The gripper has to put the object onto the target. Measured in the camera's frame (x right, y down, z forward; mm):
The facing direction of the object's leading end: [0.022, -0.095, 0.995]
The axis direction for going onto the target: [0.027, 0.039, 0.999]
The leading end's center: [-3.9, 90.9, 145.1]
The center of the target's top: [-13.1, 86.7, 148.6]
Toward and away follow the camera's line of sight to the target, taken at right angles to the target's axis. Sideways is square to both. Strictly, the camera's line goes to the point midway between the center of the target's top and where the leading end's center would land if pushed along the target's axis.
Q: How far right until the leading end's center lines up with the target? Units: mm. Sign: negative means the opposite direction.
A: -9.9
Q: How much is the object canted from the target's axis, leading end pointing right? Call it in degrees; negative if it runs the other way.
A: -1
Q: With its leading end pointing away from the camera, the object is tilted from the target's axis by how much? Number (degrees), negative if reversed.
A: -8
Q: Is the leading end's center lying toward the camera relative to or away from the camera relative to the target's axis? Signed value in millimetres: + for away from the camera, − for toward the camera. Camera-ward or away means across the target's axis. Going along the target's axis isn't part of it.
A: +2.8
